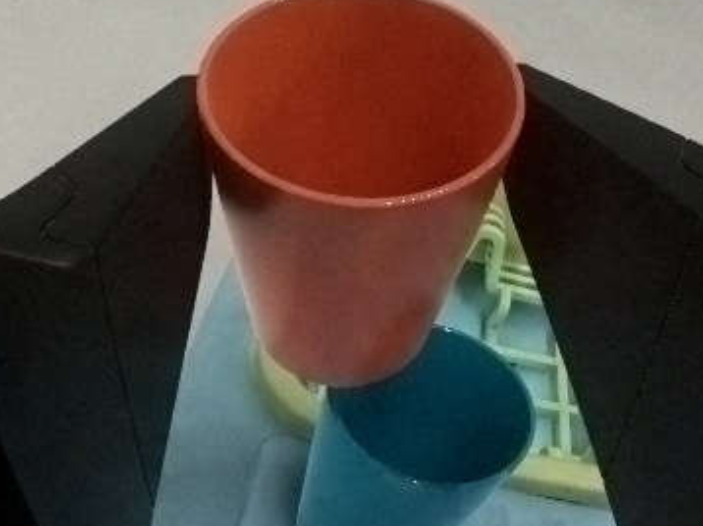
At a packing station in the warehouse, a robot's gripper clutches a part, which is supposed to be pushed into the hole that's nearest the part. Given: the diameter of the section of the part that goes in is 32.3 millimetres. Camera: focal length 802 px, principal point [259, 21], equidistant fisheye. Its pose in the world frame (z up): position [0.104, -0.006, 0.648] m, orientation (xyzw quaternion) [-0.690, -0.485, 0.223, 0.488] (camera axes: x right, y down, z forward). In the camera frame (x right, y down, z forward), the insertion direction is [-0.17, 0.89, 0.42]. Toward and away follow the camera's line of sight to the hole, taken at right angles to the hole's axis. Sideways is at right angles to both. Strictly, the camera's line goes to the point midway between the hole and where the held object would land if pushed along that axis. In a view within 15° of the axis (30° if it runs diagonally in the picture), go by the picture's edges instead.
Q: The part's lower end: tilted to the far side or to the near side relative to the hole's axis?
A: Far side
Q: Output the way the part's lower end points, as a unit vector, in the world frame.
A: [-0.10, 0.26, -0.96]
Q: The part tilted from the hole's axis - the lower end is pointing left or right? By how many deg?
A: Right, 5°
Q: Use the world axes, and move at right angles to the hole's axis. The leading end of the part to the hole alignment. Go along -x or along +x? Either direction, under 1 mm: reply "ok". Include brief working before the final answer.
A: Move right ≈ 21.5 mm, along [0.76, 0.65, 0.00]
Move to the far side ≈ 3.8 mm, along [-0.65, 0.76, 0.00]
x: 21.5 × 0.76 + 3.8 × -0.65 = 13.9 mm
=> +x
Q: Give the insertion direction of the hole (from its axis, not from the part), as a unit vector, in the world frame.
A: [0.00, 0.00, -1.00]
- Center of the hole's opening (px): [434, 398]
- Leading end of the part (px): [341, 310]
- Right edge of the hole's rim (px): [529, 431]
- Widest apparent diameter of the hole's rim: 203 px
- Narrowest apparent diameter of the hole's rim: 148 px
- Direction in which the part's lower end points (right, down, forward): [0.03, 0.80, 0.60]
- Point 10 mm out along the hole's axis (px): [451, 364]
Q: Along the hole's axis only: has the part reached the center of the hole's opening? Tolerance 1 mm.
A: No
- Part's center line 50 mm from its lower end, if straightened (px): [421, 54]
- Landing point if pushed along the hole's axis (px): [320, 370]
